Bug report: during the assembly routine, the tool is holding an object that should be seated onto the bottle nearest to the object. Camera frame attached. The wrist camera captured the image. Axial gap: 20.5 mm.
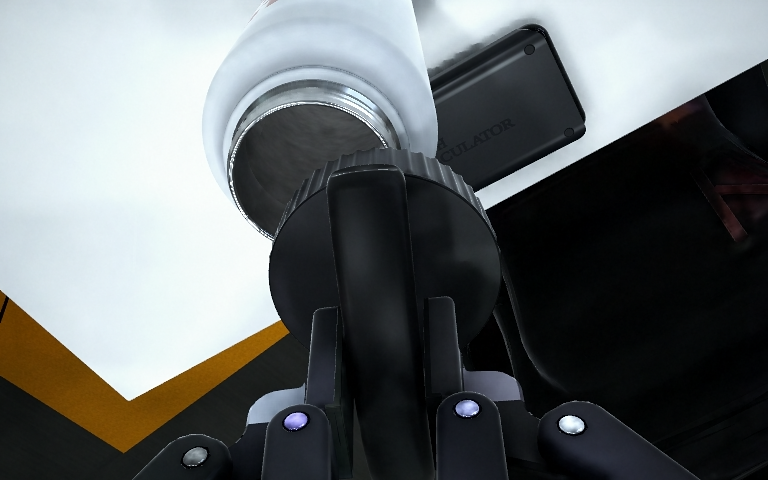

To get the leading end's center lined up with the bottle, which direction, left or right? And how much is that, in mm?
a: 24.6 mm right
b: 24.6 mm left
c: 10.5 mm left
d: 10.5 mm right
b
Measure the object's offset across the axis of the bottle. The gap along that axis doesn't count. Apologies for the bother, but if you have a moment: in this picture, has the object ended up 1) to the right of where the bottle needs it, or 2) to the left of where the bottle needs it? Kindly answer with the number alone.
1
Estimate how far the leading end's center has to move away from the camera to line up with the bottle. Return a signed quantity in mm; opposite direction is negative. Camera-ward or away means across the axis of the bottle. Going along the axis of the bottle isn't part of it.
-11.3
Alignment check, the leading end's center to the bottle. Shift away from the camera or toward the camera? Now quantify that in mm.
toward, 11.3 mm
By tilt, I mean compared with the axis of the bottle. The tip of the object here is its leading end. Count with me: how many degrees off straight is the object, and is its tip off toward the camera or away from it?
4 degrees, away from the camera.
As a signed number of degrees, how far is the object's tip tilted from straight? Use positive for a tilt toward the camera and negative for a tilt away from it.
-4°
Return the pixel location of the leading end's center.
(384, 246)
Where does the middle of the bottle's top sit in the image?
(313, 181)
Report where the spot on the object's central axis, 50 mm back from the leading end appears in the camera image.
(387, 337)
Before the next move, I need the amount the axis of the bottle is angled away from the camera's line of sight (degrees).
27°
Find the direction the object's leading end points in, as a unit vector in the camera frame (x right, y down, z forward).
[-0.01, -0.46, 0.89]
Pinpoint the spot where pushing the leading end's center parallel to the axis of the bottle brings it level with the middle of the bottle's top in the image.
(383, 215)
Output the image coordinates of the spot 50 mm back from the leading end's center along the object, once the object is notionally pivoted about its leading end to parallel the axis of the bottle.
(387, 349)
